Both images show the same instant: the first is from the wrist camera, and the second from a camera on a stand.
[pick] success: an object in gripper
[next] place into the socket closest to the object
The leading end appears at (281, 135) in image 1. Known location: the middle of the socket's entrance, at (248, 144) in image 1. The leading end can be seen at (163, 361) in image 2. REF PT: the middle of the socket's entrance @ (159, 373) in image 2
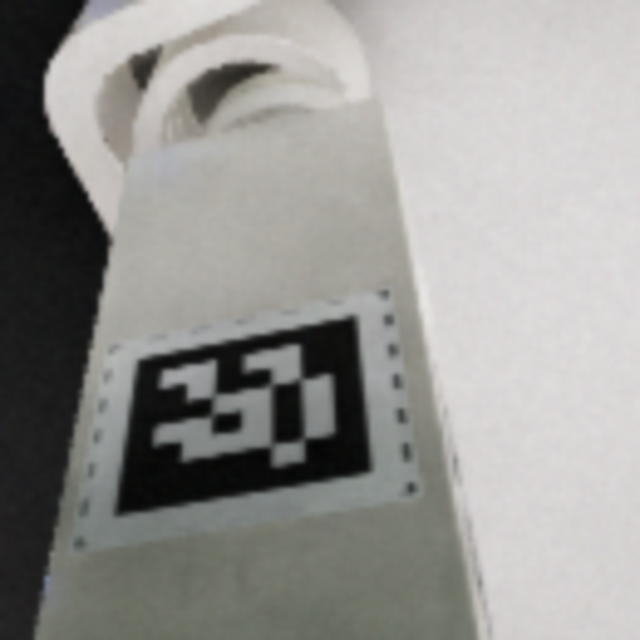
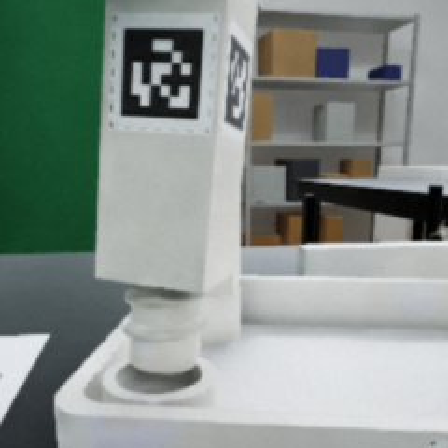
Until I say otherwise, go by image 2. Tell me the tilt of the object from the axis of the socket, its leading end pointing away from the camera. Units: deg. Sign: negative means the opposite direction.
-1
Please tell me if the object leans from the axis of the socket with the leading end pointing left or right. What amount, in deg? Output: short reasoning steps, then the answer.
Leading end at (163, 361)
50 mm back along its center line: (174, 189)
If it were straight, that would be at (157, 189)
The difference has a component of 17.5 px right
At about 3.7 px/mm, that's 17.5 / 3.7 = 4.7 mm
Its back end leans asin(4.7 / 50) = 5° that way, so its leading end points left
So: 5 deg left
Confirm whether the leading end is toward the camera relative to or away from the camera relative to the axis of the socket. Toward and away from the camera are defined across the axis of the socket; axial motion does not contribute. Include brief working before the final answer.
Image 2: leading end at (163, 361), socket at (159, 373)
Image 1: leading end at (281, 135), socket at (248, 144)
Let g be the gap along the axis, d the offset away from image 2's camera, and s the offset to the right in image 2
s ≈ 1.2 mm
In image 2 it looks 3.4 mm out along the axis: 0.91 g + 0.41 d = 3.4
In image 1 it looks -2.2 mm out along the axis: 0.41 g - 0.68 d + 0.6 s = -2.2
Solving: g = 1.4 mm, d = 5.1 mm
So: Away
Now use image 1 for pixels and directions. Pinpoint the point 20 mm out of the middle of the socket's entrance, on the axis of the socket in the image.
(234, 209)
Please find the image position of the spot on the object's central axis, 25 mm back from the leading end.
(283, 230)
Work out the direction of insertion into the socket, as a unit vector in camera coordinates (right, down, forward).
[0.16, -0.51, 0.85]
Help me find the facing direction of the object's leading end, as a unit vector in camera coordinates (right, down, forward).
[0.08, -0.56, 0.82]
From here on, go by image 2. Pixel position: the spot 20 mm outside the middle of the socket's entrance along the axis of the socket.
(157, 306)
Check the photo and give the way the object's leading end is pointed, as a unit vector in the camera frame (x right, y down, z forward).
[-0.09, 0.98, 0.20]
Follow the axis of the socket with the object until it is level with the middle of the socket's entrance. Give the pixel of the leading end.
(163, 366)
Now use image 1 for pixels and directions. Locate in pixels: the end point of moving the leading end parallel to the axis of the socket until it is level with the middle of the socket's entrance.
(282, 131)
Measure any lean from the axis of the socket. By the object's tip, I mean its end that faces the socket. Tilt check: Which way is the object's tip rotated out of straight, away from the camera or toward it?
The tip is rotated 3° toward the camera.
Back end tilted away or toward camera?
away
